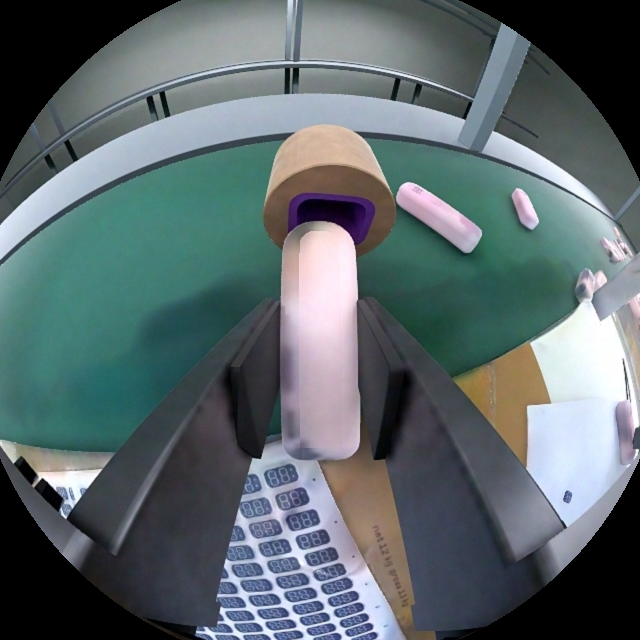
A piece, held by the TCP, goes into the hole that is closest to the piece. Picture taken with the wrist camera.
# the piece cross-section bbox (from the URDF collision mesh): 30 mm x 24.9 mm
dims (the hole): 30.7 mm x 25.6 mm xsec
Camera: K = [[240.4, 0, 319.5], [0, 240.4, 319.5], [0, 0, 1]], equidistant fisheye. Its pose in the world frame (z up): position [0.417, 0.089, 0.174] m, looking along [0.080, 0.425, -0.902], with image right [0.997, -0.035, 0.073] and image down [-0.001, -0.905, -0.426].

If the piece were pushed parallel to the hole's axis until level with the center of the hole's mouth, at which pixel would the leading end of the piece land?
(318, 225)

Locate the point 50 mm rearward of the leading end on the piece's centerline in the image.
(319, 341)

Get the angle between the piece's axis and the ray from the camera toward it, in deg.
60 deg

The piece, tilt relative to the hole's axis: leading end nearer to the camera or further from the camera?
nearer

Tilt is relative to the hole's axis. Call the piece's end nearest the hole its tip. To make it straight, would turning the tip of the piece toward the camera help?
No

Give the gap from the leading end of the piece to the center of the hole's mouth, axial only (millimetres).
3 mm

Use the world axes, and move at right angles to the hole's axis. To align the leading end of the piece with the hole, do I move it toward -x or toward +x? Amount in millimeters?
+x, 5 mm

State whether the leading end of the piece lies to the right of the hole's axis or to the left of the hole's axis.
left

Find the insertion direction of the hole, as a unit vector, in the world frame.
[0.00, 1.00, 0.00]

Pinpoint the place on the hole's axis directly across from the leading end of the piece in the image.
(330, 226)

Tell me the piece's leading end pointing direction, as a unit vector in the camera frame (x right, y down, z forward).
[-0.01, -0.99, 0.15]

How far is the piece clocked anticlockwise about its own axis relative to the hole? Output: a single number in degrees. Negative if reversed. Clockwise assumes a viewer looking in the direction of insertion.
6

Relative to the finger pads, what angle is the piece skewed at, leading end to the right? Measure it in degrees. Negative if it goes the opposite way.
0

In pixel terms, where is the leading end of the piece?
(318, 229)

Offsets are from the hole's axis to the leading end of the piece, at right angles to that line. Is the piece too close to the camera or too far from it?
Too far

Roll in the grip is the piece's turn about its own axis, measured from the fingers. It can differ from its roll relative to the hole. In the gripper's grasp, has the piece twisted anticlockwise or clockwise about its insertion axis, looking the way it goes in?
Clockwise

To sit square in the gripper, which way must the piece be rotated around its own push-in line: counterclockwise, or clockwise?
It must be rotated counterclockwise, by 2 degrees.

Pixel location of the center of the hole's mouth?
(330, 222)

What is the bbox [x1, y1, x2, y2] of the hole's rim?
[296, 199, 366, 242]

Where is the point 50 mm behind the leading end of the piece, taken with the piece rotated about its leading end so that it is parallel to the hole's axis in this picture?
(323, 333)

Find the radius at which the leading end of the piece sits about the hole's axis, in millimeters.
6 mm
